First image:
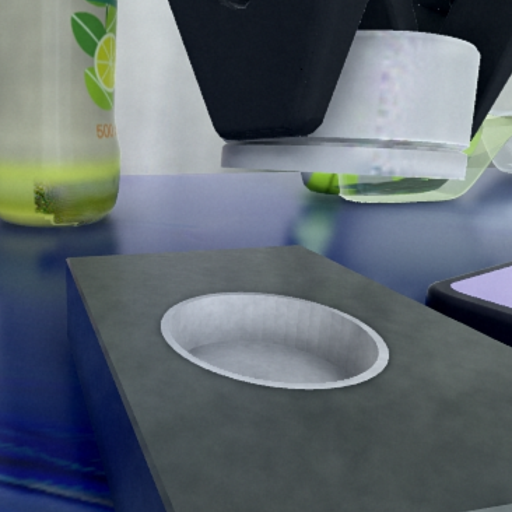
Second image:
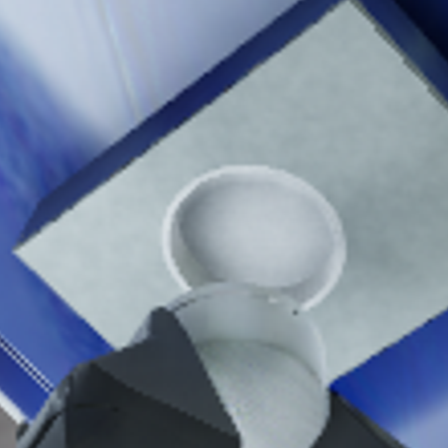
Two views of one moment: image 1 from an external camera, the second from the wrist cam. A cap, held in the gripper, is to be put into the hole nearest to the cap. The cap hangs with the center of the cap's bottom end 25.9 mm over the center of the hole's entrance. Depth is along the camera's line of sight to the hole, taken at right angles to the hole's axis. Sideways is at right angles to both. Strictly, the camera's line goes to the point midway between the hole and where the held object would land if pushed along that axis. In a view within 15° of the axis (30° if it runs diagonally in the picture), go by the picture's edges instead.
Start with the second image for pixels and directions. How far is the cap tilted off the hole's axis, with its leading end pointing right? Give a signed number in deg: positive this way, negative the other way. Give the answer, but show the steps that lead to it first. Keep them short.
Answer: Leading end at (234, 357)
10 mm back along its center line: (233, 391)
If it were straight, that would be at (226, 392)
The difference has a component of 7.1 px right
At about 6.13 px/mm, that's 7.1 / 6.13 = 1.2 mm
Its tail end leans asin(1.2 / 10) = 7° that way, so its leading end points left
=> -7
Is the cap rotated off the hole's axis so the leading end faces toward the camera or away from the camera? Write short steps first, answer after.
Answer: Leading end at (234, 357)
10 mm back along its center line: (233, 391)
If it were straight, that would be at (226, 392)
The difference has a component of 1.7 px toward the camera
At about 4.67 px/mm, that's 1.7 / 4.67 = 0.4 mm
Its tail end leans asin(0.4 / 10) = 2° that way, so its leading end points away from the camera
=> away
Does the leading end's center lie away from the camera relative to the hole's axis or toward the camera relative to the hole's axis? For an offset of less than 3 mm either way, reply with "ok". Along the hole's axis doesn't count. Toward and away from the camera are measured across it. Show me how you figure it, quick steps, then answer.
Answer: The second image: leading end at (234, 357), hole at (252, 246)
The first image: leading end at (332, 172), hole at (267, 330)
Let g be the gap along the axis, d the offset away from the second image's camera, and s the offset to the right in the second image
s ≈ 1.0 mm
In the second image it looks 19.5 mm out along the axis: 0.53 g + 0.85 d = 19.5
In the first image it looks 23.0 mm out along the axis: 0.91 g - 0.15 d + 0.38 s = 23.0
Solving: g = 26.0 mm, d = 6.7 mm
=> away
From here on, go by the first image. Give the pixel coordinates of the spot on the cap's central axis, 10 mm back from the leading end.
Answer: (339, 100)
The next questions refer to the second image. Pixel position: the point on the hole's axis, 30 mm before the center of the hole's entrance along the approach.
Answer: (232, 338)
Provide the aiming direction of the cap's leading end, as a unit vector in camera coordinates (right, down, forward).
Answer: [-0.03, -0.32, 0.95]
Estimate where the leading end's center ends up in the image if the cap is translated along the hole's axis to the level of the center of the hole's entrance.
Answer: (251, 277)
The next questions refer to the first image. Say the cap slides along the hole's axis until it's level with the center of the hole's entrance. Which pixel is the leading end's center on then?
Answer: (313, 341)
